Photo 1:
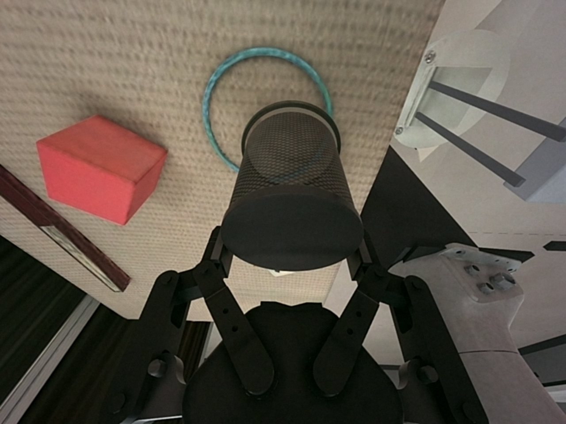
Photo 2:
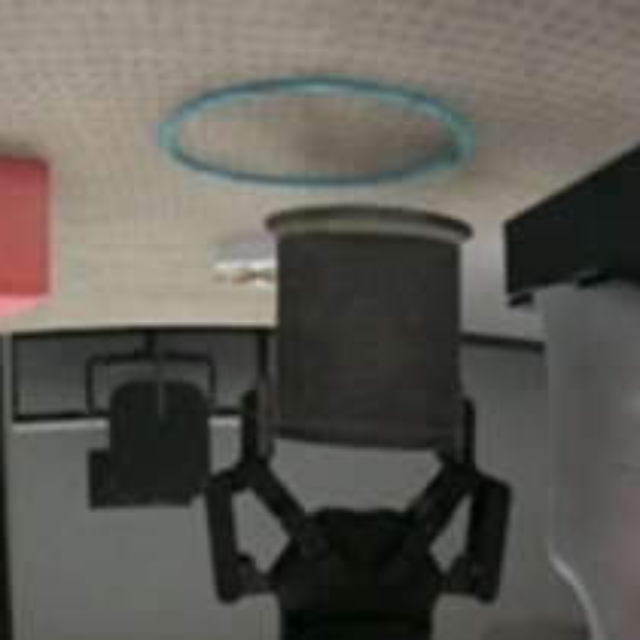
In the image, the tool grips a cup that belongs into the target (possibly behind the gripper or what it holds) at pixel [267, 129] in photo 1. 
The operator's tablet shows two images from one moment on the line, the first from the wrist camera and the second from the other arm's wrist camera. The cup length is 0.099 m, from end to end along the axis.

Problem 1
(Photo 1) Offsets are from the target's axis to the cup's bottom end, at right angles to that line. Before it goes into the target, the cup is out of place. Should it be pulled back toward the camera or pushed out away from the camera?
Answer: Pulled back

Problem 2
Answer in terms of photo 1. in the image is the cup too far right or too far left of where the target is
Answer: too far right

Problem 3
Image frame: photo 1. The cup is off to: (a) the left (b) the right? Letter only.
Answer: b

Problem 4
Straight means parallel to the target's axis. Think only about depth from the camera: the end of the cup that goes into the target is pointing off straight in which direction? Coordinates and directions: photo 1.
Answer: Toward the camera

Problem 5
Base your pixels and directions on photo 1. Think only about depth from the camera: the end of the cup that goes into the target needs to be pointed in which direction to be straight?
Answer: Away from the camera

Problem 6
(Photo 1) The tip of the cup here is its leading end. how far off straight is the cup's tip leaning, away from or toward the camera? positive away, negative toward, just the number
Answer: -6.8°
